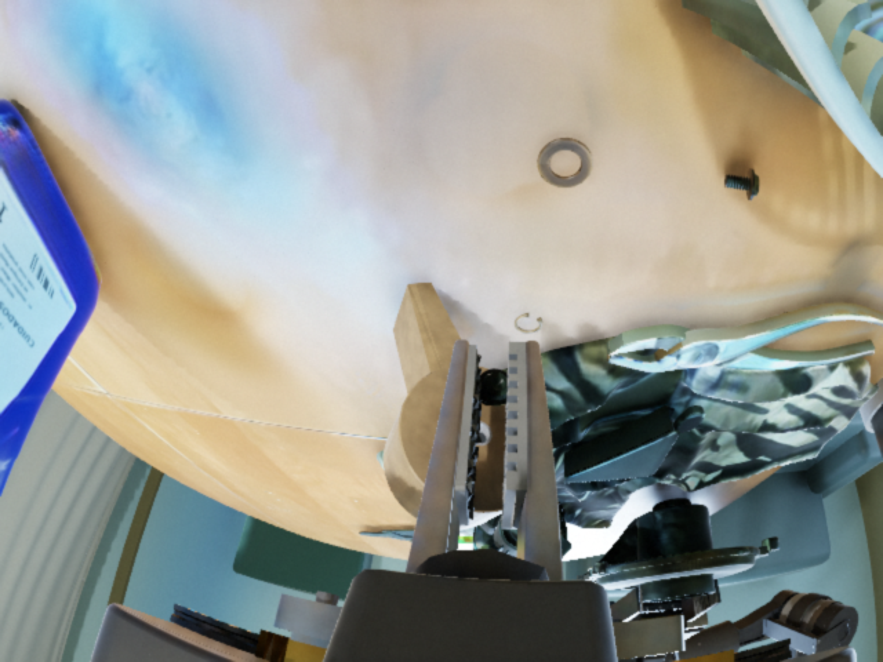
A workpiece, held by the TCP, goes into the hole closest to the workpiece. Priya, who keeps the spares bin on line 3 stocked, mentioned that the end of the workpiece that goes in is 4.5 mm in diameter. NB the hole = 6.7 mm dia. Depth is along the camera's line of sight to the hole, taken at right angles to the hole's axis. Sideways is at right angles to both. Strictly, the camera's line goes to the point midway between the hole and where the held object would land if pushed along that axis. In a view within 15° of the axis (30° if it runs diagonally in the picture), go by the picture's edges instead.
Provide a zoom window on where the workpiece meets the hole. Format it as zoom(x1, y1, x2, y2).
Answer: zoom(420, 340, 560, 480)
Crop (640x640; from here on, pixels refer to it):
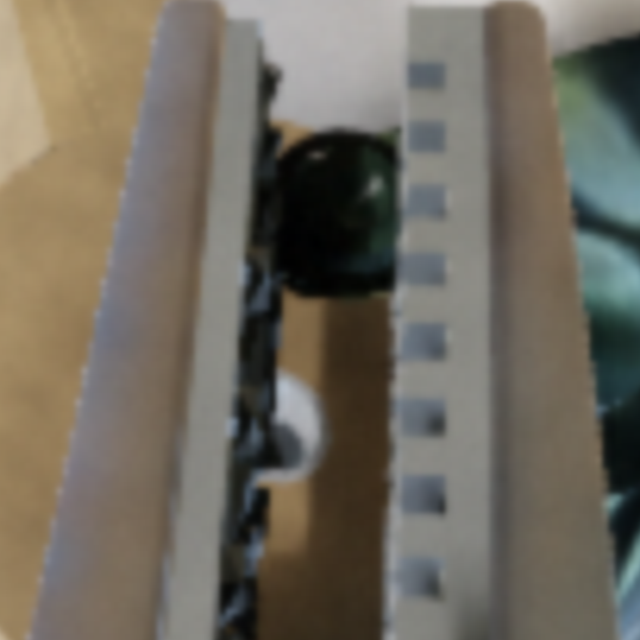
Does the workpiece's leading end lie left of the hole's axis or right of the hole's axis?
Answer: Left
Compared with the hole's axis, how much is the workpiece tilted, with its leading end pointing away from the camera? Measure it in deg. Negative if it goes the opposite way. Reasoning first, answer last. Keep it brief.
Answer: Leading end at [309, 265]
10 mm back along its center line: [352, 206]
If it were straight, that would be at [374, 183]
The difference has a component of 29.3 px closer to the camera
At about 14.28 px/mm, that's 29.3 / 14.28 = 2.1 mm
Its tail end leans asin(2.1 / 10) = 12° that way, so its leading end points farther from the camera
Final answer: 12
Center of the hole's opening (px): [272, 424]
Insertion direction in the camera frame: [-0.27, 0.58, 0.77]
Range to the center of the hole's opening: 13.1 cm
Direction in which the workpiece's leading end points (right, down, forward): [-0.14, 0.46, 0.87]
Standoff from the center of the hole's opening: 16.9 mm
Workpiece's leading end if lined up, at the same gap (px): [370, 315]
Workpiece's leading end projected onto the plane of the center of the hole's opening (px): [218, 379]
